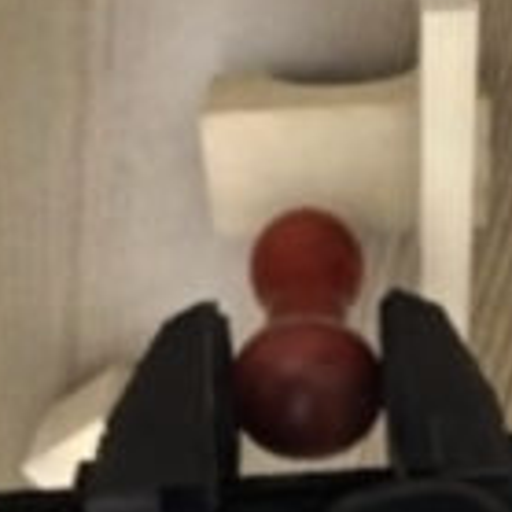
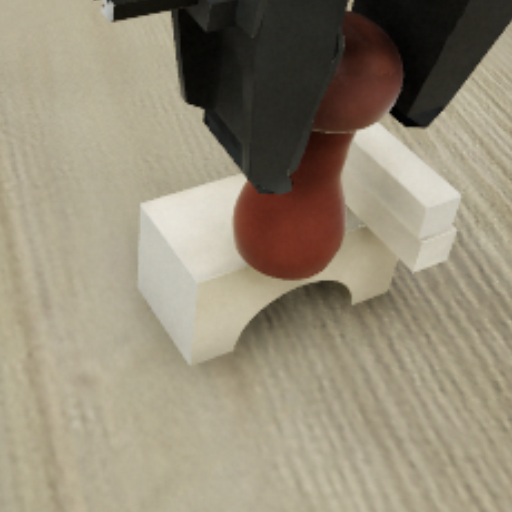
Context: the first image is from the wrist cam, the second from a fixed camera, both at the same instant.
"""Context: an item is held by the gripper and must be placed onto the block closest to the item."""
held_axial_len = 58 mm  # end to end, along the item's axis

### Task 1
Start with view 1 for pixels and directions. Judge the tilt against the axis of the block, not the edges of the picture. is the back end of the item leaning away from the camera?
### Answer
yes
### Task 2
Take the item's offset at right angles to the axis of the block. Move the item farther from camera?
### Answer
No
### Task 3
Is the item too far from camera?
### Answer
Yes
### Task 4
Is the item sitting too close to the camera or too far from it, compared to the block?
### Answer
Too far
